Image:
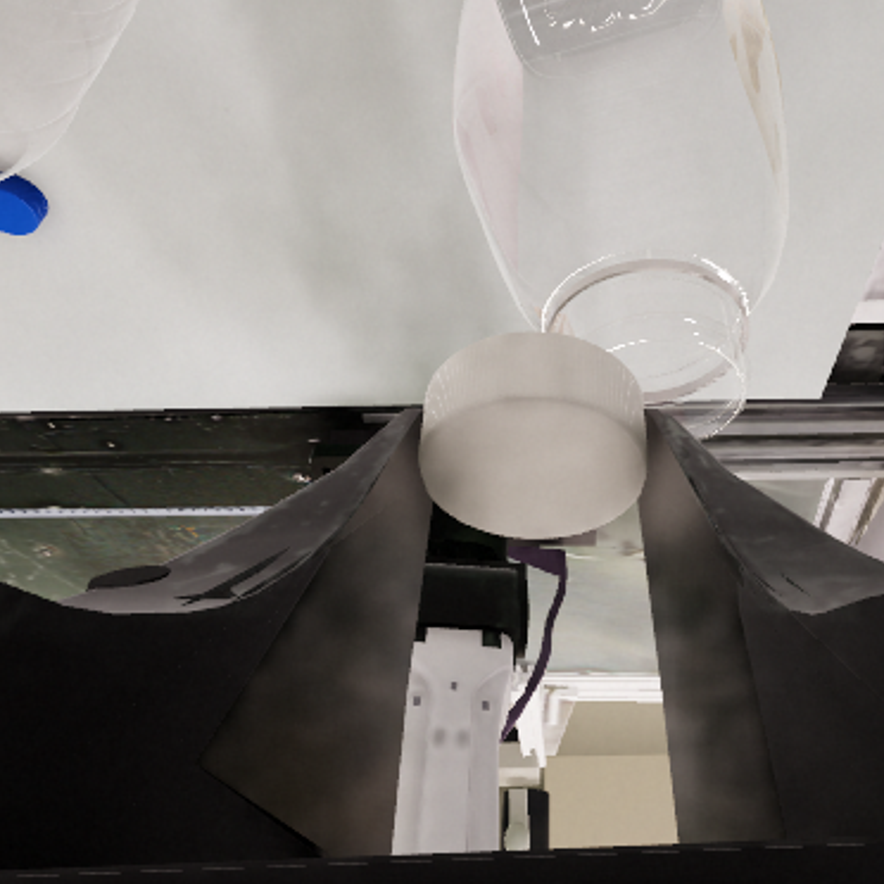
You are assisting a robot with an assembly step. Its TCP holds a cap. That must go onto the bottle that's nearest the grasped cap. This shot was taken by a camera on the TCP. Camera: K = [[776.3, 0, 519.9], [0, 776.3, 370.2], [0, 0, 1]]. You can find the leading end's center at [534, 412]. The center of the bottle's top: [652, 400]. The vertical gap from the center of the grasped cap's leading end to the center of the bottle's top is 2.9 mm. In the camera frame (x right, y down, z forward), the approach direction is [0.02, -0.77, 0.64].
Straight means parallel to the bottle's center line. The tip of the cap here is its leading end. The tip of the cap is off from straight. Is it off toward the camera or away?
away

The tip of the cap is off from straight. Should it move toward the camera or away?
toward

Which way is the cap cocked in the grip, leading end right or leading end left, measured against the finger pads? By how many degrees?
0 degrees

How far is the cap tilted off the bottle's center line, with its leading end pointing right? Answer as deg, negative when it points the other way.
0
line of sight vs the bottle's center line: 53 degrees
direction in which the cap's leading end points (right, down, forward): [0.03, -0.70, 0.71]
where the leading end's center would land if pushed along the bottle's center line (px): [534, 400]
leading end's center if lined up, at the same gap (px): [653, 412]
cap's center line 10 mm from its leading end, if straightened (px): [533, 455]
